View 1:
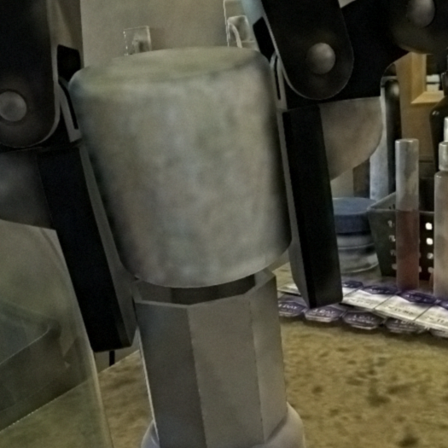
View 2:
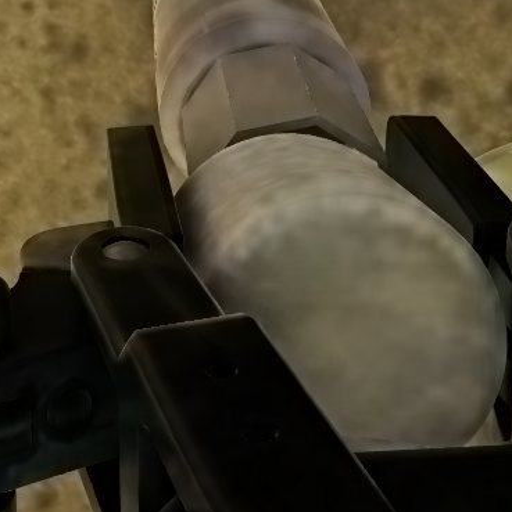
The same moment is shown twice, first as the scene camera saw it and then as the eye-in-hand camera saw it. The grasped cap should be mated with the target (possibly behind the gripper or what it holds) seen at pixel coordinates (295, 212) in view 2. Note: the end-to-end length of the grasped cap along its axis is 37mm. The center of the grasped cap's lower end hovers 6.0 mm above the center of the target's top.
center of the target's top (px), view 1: (202, 279)
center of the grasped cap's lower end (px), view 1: (209, 246)
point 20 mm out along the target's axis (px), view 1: (189, 182)
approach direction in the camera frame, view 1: [0.06, 0.95, 0.32]
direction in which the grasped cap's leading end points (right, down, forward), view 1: [0.08, 0.85, 0.52]
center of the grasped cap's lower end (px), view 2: (284, 253)
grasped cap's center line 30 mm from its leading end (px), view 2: (334, 329)
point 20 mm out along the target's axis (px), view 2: (316, 285)
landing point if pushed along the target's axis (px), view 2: (278, 233)
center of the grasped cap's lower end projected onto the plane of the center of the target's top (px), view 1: (212, 273)
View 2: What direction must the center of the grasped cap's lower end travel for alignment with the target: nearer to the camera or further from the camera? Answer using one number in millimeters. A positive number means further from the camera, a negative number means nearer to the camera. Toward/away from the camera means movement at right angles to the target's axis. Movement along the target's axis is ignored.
-2.4
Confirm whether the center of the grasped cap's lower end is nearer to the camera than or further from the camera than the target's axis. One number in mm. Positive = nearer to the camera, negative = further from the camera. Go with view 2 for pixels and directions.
-2.4
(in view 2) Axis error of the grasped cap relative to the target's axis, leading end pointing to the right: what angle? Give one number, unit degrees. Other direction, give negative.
-7
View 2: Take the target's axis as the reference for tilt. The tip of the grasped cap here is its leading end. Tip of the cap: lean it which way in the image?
Right
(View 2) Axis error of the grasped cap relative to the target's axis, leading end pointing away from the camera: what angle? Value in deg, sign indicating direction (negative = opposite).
11
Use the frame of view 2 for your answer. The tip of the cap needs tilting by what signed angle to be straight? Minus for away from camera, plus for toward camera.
+11°
